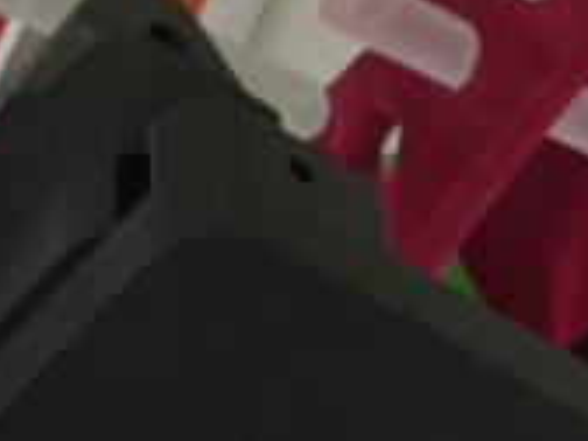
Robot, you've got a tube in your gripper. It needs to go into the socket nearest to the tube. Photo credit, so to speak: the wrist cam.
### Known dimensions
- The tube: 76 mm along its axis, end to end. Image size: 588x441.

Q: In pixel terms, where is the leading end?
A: (320, 118)
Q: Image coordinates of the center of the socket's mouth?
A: (370, 140)
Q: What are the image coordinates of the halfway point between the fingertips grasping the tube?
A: (120, 13)
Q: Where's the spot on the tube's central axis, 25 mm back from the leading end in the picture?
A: (211, 67)
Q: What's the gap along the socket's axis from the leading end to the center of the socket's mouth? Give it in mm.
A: 10.0 mm
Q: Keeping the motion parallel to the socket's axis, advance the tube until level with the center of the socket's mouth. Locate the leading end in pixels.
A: (360, 135)
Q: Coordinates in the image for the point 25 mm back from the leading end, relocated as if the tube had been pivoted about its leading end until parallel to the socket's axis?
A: (211, 70)
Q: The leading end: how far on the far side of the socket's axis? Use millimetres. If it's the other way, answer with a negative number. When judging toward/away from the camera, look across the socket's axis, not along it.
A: 3.1
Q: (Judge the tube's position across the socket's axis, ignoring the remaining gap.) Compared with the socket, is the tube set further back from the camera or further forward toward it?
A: Further back
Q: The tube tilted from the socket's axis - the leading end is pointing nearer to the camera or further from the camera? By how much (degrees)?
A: 1° nearer
